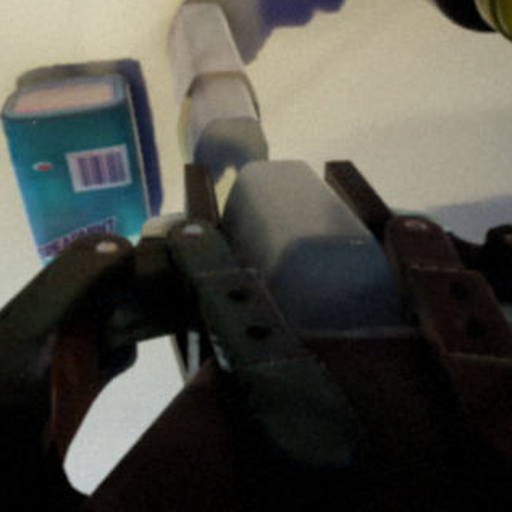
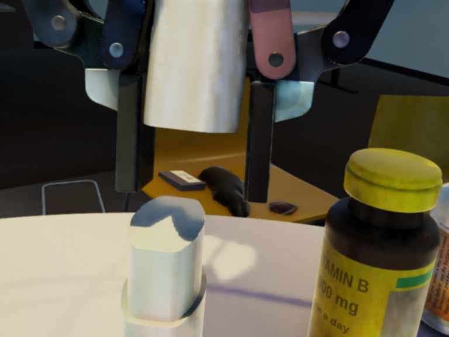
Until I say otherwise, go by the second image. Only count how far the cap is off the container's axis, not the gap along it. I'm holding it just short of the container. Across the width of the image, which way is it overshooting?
To the right.

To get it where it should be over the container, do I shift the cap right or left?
left

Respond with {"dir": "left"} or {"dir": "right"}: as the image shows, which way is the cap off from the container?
{"dir": "right"}

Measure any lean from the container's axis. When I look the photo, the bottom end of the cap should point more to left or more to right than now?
right

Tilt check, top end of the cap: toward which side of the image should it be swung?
Left

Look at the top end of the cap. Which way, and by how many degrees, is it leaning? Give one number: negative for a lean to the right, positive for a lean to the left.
-3°

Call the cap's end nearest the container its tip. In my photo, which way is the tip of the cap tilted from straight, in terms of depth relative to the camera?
Toward the camera
